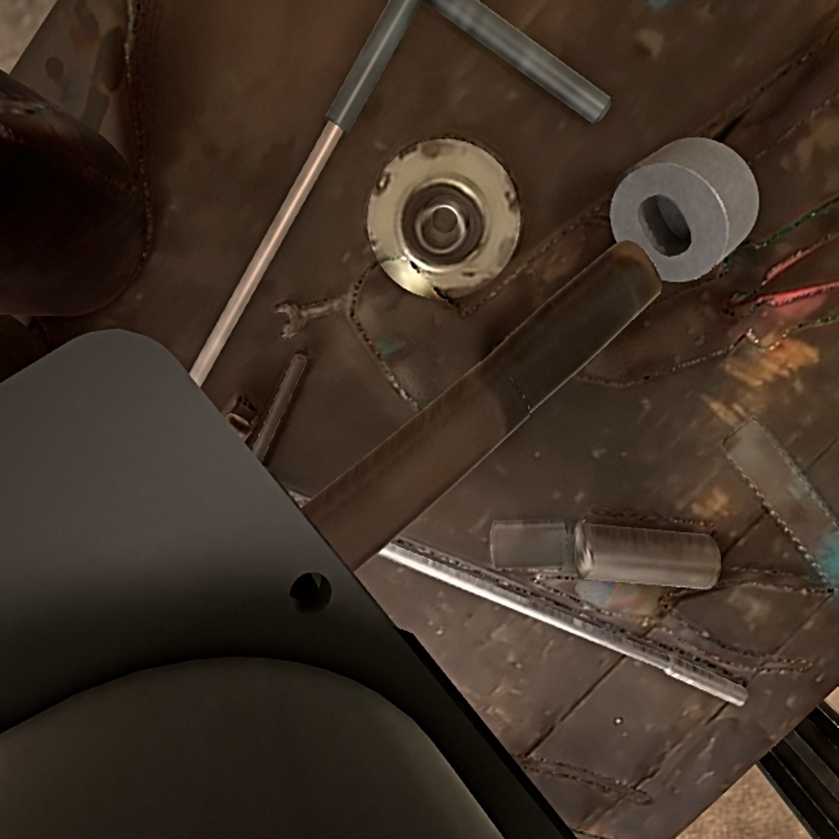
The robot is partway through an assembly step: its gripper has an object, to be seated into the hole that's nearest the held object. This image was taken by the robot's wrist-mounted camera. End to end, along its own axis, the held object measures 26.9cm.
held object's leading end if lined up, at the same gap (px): (624, 259)
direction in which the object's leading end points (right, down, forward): [0.74, -0.63, 0.26]
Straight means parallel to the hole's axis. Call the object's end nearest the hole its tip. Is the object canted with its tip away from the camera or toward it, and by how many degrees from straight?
Tip toward the camera, 5°
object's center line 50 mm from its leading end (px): (537, 356)
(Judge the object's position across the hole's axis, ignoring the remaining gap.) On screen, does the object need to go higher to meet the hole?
Yes
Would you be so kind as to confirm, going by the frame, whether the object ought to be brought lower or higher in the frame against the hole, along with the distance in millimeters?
Higher, 4.9 mm
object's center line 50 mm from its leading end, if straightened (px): (541, 351)
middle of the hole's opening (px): (663, 226)
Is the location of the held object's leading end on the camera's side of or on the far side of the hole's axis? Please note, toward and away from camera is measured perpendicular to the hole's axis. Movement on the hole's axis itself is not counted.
camera's side
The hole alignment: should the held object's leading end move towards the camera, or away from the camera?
away
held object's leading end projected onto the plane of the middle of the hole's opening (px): (681, 230)
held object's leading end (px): (642, 264)
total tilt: 5°
